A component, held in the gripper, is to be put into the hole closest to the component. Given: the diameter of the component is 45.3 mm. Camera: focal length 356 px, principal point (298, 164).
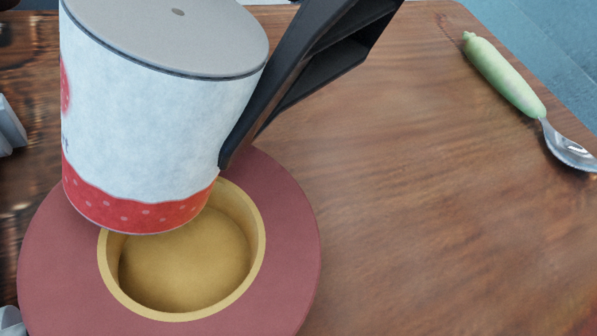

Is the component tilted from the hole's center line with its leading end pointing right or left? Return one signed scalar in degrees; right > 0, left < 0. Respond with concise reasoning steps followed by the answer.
Leading end at (142, 178)
50 mm back along its center line: (169, 53)
If it were straight, that would be at (118, 60)
The difference has a component of 51.4 px right
At about 4.55 px/mm, that's 51.4 / 4.55 = 11.3 mm
Its top leans asin(11.3 / 50) = 13° that way, so its leading end points left
Answer: -13
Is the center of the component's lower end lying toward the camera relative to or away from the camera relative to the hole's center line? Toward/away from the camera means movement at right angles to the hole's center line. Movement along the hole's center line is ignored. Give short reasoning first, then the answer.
Leading end at (142, 178), hole at (186, 236)
Gap along the axis ≈ 6.4 mm
Pushed straight in, it lands at (144, 187)
Its miss has a component of 54.8 px away from the camera
Scale that way ≈ 2.59 px/mm
Offset = 54.8 / 2.59 = 21.2 mm
Answer: Away
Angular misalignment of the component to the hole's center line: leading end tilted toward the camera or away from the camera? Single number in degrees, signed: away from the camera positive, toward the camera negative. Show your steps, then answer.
If it were straight, the component would be seen about 33° from end-on
It's seen about 39° from end-on
Its top leans 39 - 33 = 6° away from the camera, so its leading end points toward the camera
Answer: -6
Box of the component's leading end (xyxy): [62, 130, 209, 236]
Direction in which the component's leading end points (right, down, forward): [-0.41, 0.64, 0.64]
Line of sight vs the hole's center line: 23°
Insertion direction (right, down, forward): [-0.24, 0.56, 0.79]
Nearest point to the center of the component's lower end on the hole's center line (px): (186, 228)
